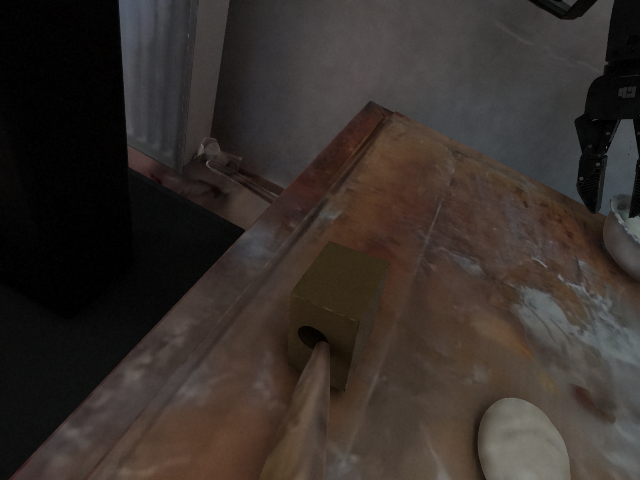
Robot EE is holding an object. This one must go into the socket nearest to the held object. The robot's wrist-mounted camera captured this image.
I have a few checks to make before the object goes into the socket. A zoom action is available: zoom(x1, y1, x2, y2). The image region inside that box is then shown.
zoom(230, 270, 400, 440)
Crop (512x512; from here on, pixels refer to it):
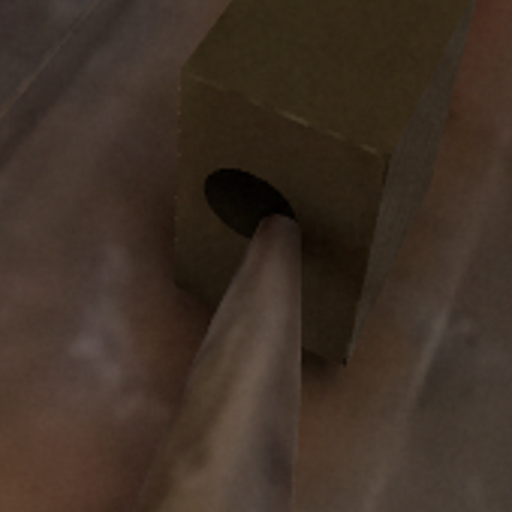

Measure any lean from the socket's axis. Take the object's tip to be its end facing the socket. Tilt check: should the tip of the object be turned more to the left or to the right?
right

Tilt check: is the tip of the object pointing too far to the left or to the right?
left

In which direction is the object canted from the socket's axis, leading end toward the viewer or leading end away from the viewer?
away

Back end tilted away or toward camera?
toward
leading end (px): (281, 223)
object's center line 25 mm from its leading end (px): (258, 323)
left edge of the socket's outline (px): (205, 179)
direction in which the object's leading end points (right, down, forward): [0.18, -0.50, 0.85]

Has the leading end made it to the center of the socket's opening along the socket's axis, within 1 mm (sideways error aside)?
yes
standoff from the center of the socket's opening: 0.4 mm
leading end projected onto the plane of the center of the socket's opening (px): (282, 222)
